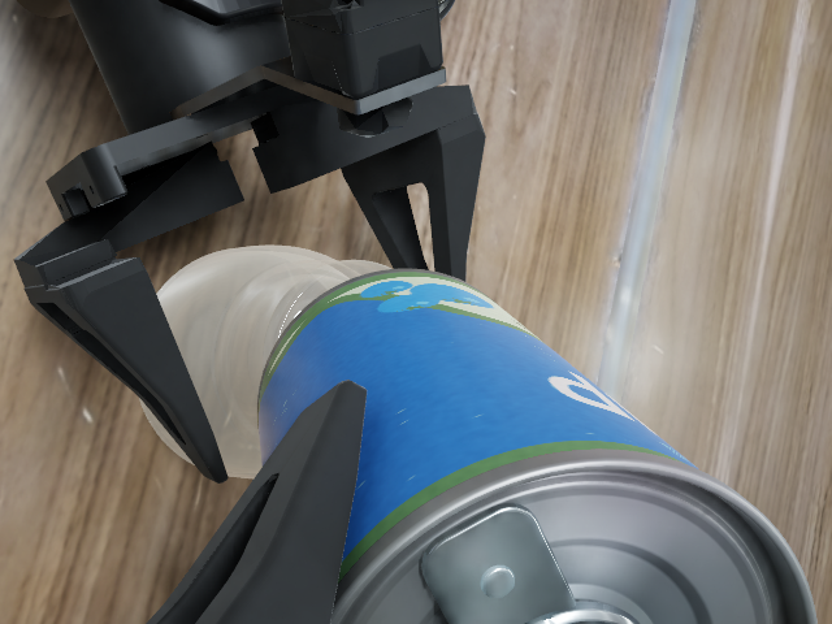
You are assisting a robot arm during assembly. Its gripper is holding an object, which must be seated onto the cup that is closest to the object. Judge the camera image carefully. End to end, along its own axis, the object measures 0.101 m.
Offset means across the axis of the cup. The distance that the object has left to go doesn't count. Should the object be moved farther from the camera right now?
Yes
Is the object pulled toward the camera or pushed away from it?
pulled
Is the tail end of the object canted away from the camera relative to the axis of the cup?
No
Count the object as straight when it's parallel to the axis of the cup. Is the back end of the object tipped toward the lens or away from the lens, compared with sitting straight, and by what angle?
Toward the lens, 16°
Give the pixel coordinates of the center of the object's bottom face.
(399, 405)
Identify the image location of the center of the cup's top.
(364, 360)
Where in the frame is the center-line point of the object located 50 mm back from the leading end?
(455, 509)
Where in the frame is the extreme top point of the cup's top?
(368, 262)
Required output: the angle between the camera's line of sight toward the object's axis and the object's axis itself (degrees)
24°
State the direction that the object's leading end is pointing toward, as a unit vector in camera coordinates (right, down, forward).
[-0.21, -0.26, 0.94]
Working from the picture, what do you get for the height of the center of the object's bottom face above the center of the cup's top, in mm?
58 mm
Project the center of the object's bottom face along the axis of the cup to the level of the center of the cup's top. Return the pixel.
(305, 396)
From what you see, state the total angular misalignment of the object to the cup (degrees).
24°
